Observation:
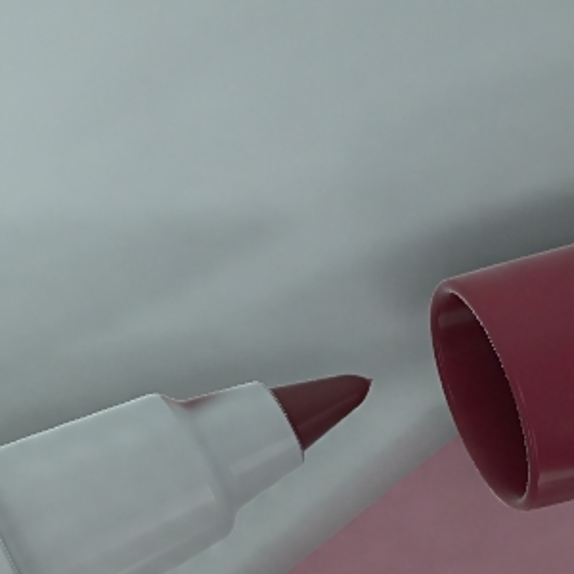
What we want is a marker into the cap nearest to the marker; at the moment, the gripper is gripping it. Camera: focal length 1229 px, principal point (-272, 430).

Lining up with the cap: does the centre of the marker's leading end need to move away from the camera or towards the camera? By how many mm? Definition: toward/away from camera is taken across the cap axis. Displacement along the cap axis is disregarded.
3.1 mm away
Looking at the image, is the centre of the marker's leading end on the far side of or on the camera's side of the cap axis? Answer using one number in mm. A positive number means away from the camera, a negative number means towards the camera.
-3.1
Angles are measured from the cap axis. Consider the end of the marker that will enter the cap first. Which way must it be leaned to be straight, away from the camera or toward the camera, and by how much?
Toward the camera, 2.5°
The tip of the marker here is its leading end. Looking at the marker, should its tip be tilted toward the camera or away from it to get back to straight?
toward
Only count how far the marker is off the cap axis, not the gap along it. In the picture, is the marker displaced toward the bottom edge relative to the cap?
No
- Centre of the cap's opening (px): (476, 396)
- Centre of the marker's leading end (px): (372, 379)
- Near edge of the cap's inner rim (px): (510, 389)
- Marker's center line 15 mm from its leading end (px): (150, 482)
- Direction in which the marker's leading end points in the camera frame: [0.87, -0.45, -0.21]
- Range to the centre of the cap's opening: 9.3 cm
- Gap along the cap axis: 6.1 mm
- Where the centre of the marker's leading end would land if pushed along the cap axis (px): (476, 350)
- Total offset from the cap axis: 4.2 mm
